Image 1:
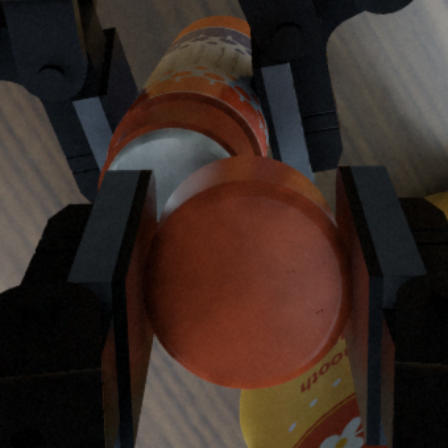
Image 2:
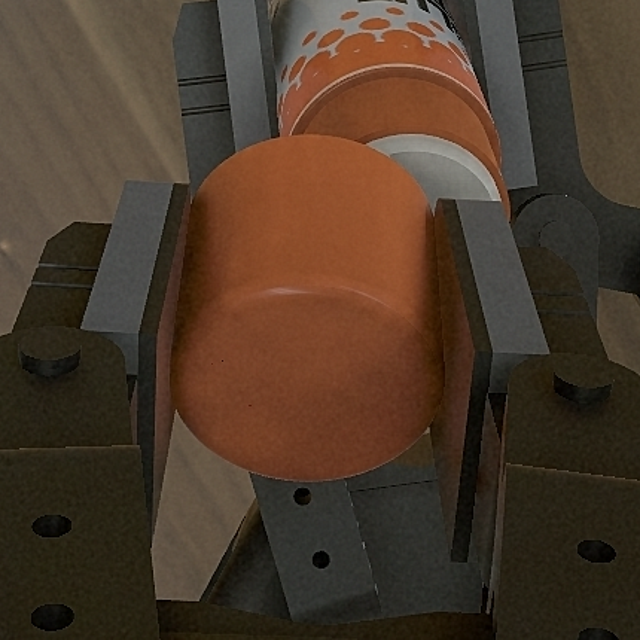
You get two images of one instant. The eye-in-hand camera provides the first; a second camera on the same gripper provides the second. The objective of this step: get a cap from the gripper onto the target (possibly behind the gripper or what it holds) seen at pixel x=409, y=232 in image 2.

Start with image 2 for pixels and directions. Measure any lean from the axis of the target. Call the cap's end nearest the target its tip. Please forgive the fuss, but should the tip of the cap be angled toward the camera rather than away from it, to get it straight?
No

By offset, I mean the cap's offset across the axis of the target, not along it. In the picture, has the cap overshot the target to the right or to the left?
It has overshot to the left.

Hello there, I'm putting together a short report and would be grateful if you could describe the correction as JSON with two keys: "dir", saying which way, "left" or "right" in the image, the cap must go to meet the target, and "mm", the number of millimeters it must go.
{"dir": "right", "mm": 11.0}

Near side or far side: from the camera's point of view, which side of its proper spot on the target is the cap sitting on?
Near side

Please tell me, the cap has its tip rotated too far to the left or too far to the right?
Too far to the right.
